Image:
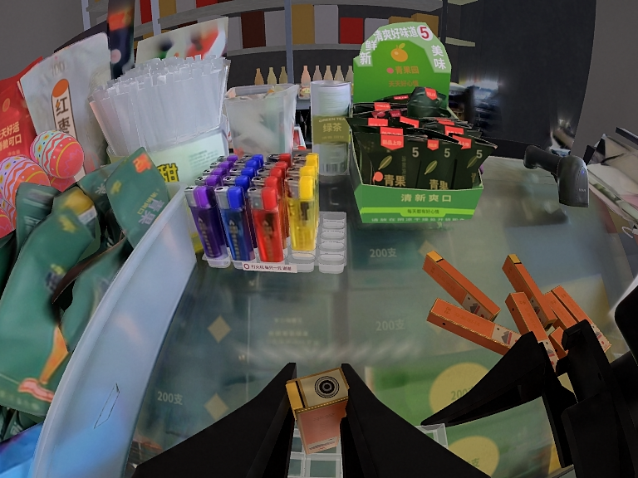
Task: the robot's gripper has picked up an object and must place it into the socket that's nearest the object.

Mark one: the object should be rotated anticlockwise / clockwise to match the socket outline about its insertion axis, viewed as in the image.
clockwise
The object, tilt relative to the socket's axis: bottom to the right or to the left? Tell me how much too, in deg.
1° left
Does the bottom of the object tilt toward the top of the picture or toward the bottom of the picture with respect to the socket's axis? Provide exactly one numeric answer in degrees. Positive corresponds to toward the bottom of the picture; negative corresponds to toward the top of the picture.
-1
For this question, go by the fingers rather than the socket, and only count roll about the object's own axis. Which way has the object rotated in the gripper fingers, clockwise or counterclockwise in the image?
Counterclockwise
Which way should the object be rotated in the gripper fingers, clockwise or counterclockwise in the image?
Clockwise
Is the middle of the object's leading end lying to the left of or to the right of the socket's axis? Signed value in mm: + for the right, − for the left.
-2.6
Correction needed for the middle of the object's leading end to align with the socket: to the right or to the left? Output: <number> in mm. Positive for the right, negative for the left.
2.6
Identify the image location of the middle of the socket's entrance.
[323, 442]
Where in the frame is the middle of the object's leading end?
[318, 441]
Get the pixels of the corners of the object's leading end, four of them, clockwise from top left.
[299, 436], [331, 427], [337, 446], [305, 455]
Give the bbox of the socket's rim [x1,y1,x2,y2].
[306, 431, 340, 453]
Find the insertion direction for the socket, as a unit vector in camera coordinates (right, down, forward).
[0.02, 0.79, 0.61]
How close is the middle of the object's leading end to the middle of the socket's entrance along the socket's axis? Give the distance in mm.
Unclear when looking along the axis: roughly 0 to 8 mm. A side view would settle it.
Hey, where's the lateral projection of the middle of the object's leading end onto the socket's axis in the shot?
[323, 441]
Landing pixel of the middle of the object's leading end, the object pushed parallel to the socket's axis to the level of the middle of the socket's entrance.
[318, 441]
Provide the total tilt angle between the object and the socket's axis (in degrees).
2
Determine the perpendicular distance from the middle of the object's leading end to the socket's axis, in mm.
2.6
